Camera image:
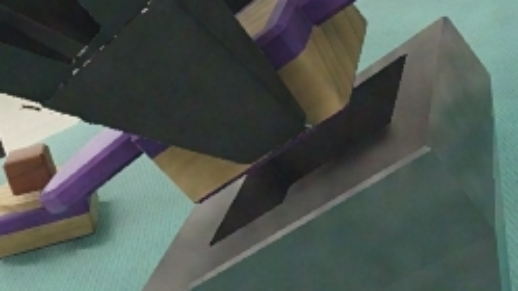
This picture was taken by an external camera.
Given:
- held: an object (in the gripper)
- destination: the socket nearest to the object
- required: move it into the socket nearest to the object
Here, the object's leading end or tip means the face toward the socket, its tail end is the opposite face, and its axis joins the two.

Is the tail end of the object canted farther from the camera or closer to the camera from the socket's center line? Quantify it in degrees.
5 degrees closer
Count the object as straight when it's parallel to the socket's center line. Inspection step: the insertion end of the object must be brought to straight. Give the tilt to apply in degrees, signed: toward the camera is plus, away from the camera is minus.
5°
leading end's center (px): [286, 113]
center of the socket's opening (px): [311, 145]
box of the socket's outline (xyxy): [206, 51, 407, 249]
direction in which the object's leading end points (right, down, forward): [0.65, 0.70, 0.30]
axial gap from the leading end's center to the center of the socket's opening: 6.9 mm
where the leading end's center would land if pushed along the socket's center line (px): [312, 144]
